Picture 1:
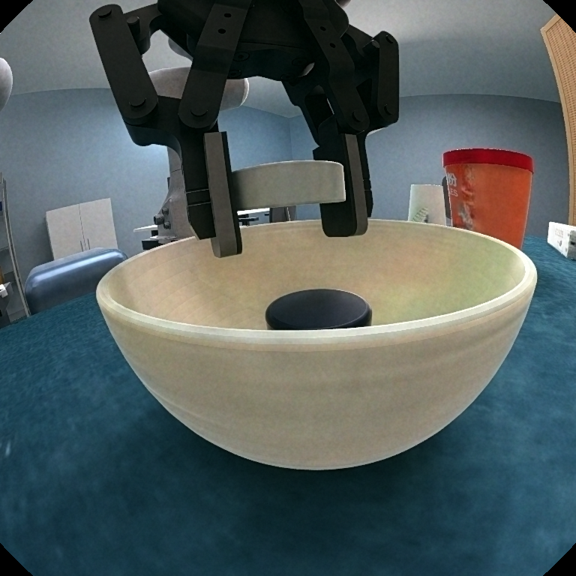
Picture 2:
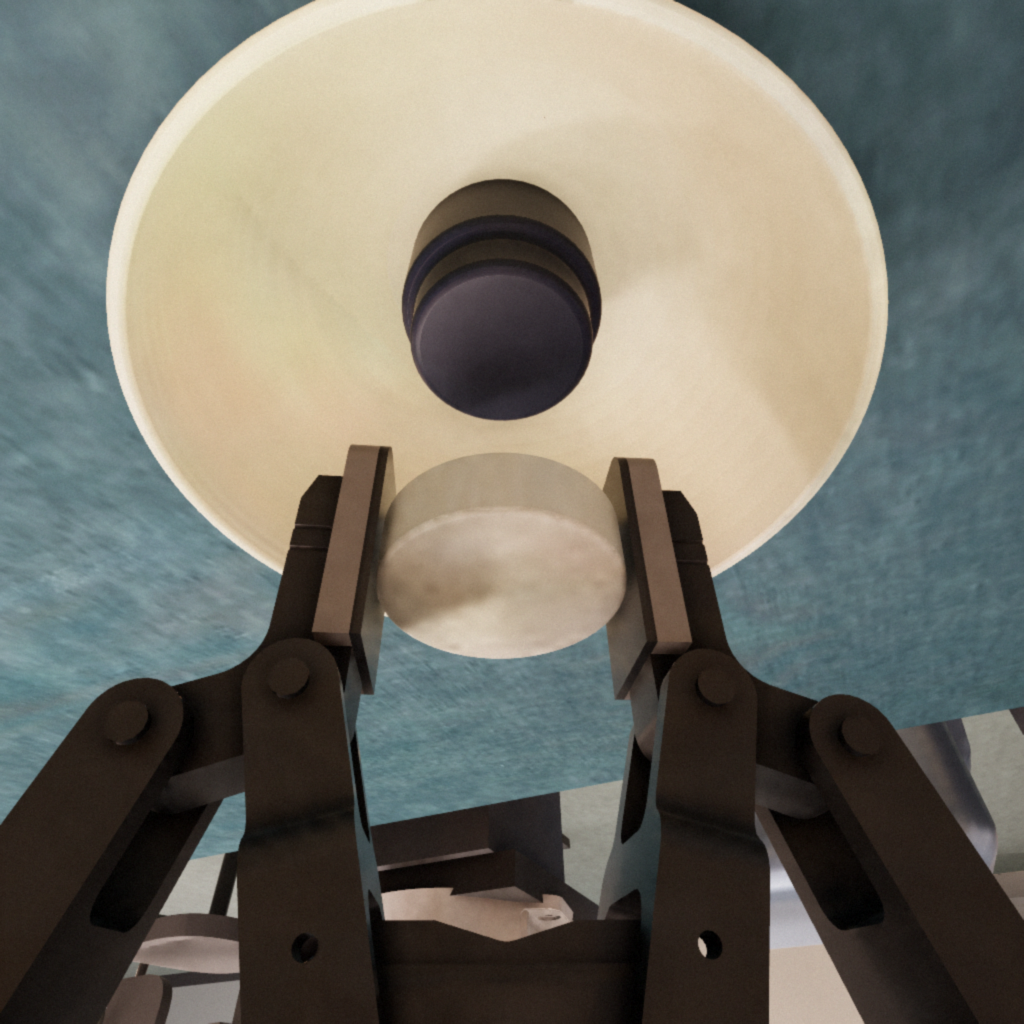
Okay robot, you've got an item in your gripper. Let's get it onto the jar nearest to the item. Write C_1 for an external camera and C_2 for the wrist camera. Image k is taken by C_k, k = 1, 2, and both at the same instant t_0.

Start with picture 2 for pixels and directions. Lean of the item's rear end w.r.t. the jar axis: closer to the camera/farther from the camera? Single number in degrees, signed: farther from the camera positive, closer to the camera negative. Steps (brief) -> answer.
If it were straight, the item would be seen about 48° from end-on
It's seen about 49° from end-on
Its rear end leans 49 - 48 = 1° farther from the camera, so its leading end points closer to the camera
Final answer: 1
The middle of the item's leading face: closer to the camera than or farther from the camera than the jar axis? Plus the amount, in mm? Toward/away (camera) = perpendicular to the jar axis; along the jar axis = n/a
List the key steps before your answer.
Picture 2: leading end at (501, 536), jar at (501, 352)
Picture 1: leading end at (287, 205), jar at (318, 305)
Let g be the gap along the axis, d the offset away from picture 2's camera, and s the offset to the right in picture 2
s ≈ 0.0 mm
In picture 2 it looks 30.9 mm out along the axis: 0.54 g + 0.84 d = 30.9
In picture 1 it looks 34.3 mm out along the axis: 0.92 g + 0.33 d - 0.21 s = 34.3
Solving: g = 31.3 mm, d = 16.7 mm
Final answer: 16.7 mm farther
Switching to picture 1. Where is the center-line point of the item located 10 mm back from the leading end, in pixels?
(284, 176)
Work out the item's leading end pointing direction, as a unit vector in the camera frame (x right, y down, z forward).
[0.09, 0.94, 0.32]
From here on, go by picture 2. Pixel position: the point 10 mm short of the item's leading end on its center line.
(501, 583)
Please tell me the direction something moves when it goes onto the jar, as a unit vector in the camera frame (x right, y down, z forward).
[-0.01, -0.72, 0.69]
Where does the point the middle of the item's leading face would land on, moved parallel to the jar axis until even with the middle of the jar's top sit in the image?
(501, 422)
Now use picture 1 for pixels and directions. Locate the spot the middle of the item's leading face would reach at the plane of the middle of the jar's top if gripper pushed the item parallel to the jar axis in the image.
(293, 291)
